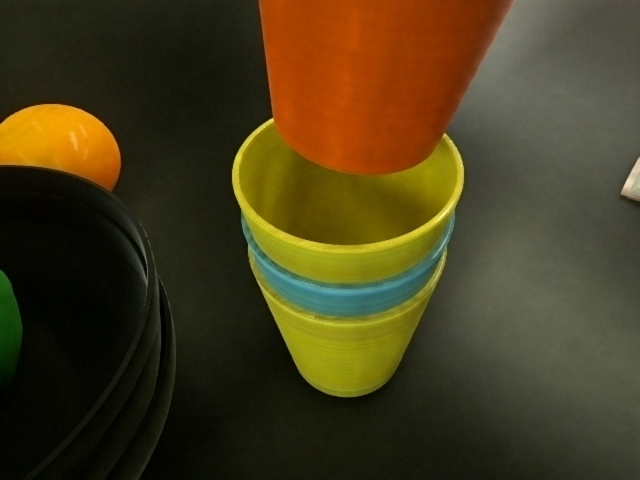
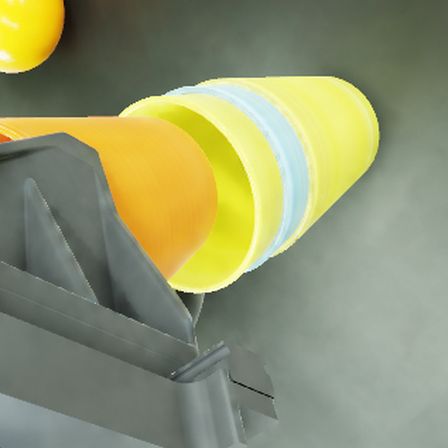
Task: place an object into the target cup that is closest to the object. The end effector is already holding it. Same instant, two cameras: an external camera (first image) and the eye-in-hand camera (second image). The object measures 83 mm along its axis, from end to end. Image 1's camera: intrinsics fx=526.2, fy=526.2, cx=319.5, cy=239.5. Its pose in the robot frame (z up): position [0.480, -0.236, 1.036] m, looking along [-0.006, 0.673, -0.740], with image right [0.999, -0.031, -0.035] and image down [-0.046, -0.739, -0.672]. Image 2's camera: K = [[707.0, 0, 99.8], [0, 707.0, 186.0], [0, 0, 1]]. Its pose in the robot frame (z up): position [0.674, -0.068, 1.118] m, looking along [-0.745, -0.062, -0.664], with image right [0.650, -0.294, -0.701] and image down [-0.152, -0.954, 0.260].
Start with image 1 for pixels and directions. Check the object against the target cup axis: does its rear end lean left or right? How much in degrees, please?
Right, 8 degrees
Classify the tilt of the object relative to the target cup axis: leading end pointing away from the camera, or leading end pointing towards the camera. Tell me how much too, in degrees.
Towards, 1 degree
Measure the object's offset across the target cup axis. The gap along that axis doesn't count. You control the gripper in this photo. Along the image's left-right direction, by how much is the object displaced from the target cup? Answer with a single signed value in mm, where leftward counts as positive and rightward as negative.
-2.9 mm
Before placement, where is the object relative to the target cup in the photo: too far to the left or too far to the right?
It's too far to the right.
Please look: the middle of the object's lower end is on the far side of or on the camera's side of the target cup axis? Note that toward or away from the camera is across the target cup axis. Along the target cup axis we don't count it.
Far side
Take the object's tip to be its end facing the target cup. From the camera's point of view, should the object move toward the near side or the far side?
Toward the near side.
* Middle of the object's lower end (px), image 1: [356, 123]
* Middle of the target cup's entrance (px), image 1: [346, 164]
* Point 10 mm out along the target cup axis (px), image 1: [346, 140]
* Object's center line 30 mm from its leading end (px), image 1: [372, 36]
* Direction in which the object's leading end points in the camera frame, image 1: [-0.10, 0.68, 0.73]
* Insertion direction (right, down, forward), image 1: [0.04, 0.67, 0.74]
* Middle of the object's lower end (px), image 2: [153, 189]
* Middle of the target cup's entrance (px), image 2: [172, 197]
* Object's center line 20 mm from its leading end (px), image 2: [121, 203]
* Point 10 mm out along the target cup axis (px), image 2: [155, 204]
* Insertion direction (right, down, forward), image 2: [0.70, -0.26, 0.66]
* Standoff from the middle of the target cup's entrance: 12.2 mm
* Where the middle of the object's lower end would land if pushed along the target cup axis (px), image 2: [174, 181]
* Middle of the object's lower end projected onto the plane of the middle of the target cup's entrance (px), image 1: [355, 152]
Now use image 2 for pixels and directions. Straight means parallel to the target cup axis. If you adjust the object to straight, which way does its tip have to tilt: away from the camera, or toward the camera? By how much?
Toward the camera, 8 degrees
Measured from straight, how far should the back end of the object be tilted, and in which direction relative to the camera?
8°, away from the camera
